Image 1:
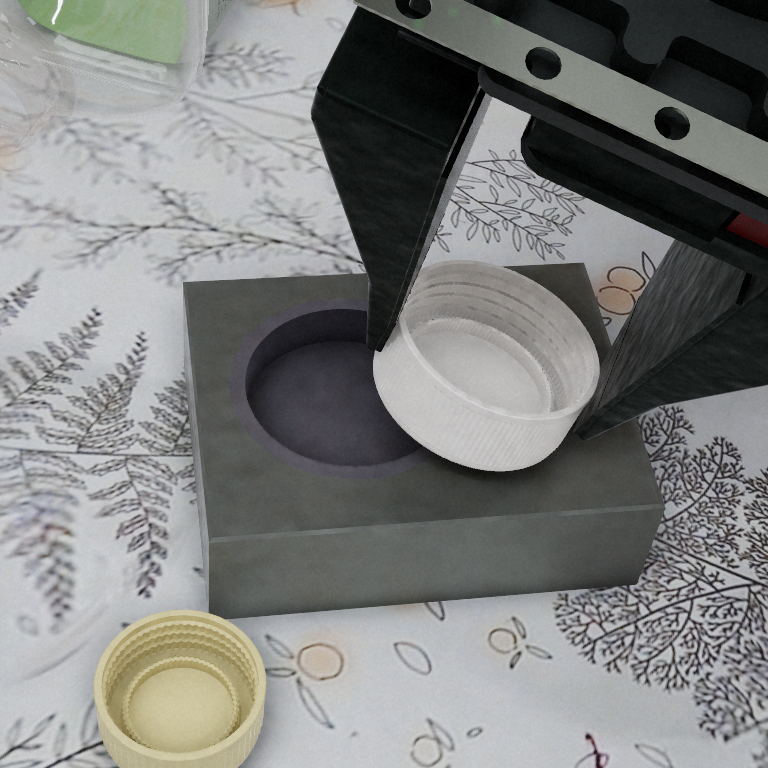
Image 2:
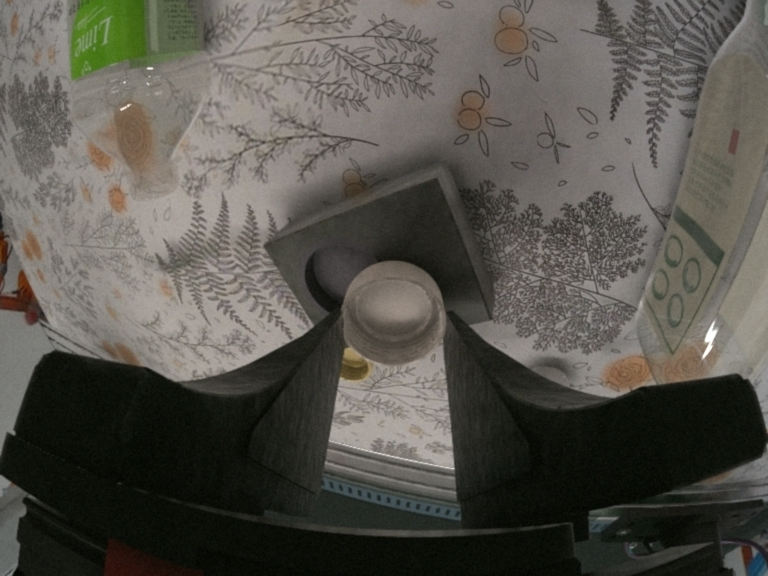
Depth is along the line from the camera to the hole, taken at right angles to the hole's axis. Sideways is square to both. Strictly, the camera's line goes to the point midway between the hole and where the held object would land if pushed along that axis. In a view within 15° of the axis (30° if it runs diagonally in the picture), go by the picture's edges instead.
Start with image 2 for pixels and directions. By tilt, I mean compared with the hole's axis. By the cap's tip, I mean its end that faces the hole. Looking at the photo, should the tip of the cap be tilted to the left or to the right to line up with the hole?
To the right.
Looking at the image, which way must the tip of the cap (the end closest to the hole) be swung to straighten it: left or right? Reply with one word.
right
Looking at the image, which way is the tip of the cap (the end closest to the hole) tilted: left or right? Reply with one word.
left
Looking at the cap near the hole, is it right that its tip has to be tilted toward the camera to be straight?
Yes
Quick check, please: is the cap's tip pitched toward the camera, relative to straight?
No
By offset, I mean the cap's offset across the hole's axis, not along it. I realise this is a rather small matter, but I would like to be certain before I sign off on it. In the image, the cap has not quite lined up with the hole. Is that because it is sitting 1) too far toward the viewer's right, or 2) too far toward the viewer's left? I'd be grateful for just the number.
1
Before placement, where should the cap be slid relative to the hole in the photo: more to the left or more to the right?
It should be slid more to the left.
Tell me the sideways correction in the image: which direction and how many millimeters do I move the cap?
Left, 21.7 mm
